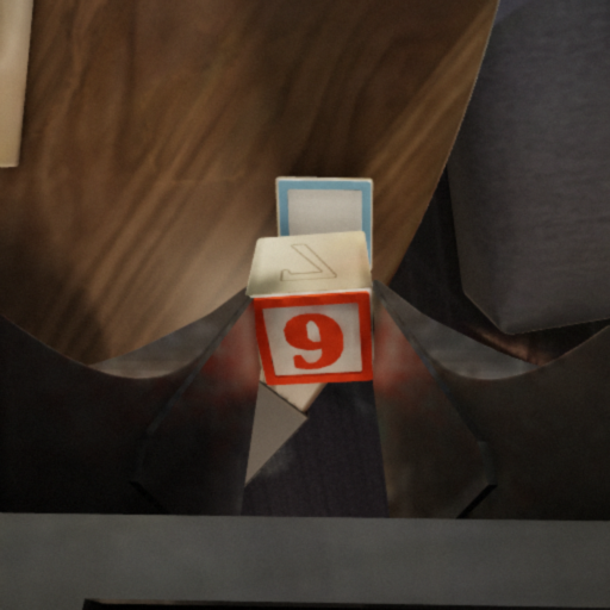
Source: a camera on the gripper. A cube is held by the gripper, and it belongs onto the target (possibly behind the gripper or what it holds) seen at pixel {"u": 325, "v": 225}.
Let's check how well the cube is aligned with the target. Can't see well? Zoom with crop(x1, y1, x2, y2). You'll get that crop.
crop(150, 140, 470, 460)
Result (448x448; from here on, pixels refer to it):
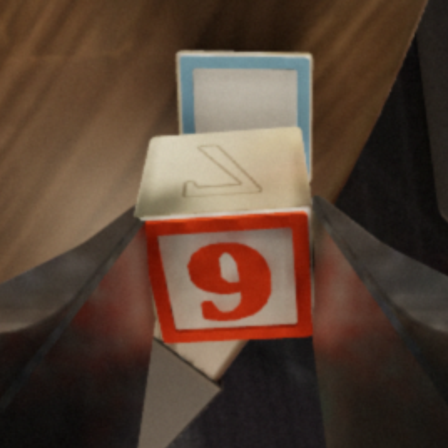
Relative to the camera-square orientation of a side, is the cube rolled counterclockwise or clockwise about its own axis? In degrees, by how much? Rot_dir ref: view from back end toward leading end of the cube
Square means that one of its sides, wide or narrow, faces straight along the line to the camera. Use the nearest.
6° counterclockwise
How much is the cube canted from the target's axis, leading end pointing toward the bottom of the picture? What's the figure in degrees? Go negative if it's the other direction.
-21
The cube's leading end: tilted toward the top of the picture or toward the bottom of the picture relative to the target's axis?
up
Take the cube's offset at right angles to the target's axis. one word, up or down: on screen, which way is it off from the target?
down
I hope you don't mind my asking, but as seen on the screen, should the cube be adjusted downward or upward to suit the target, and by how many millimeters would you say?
Upward, 13.1 mm
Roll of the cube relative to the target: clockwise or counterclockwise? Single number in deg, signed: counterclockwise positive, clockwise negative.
+5
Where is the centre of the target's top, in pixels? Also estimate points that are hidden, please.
(245, 119)
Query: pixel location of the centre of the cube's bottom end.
(231, 192)
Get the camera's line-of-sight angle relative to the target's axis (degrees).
8
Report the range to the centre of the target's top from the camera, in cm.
16.4 cm
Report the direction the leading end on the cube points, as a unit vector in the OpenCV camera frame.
[0.03, -0.61, 0.79]
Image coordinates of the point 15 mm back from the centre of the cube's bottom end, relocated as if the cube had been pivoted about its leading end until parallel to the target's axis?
(231, 211)
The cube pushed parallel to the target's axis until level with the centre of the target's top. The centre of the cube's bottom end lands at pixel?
(232, 177)
